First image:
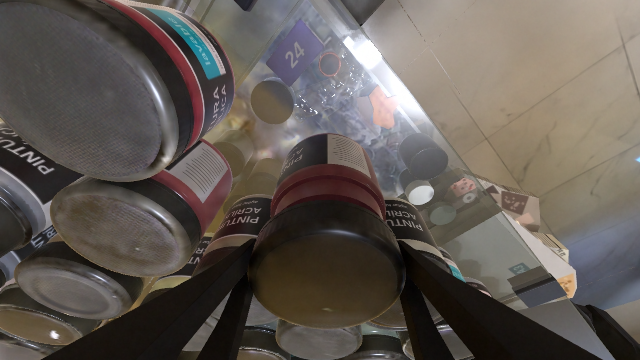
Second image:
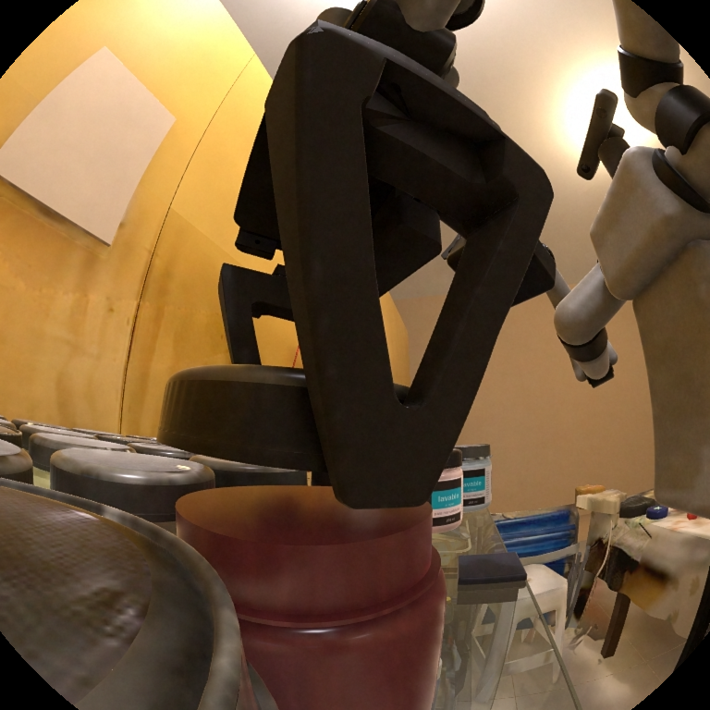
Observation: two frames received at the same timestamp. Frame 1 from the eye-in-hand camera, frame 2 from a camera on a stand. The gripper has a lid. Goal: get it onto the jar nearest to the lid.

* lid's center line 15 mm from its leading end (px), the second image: (306,398)
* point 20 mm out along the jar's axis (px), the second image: (304,424)

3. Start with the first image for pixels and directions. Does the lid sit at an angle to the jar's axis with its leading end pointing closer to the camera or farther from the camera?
farther

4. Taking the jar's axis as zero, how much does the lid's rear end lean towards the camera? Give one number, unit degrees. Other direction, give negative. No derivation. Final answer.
+4
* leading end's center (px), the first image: (326,259)

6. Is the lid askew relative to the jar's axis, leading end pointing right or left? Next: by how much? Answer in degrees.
0°
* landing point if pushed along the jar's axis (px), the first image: (326,241)
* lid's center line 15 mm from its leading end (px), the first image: (326,287)
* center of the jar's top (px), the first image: (327,241)
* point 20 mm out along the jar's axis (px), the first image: (328,274)
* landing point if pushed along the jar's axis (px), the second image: (301,503)
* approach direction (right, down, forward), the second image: [0.00, 0.96, -0.26]
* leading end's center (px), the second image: (301,458)
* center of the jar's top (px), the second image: (303,504)

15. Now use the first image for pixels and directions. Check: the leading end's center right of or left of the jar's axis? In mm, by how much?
left, 1 mm

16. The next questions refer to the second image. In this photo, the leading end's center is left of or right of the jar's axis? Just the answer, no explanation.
left

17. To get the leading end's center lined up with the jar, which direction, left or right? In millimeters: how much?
right, 1 mm
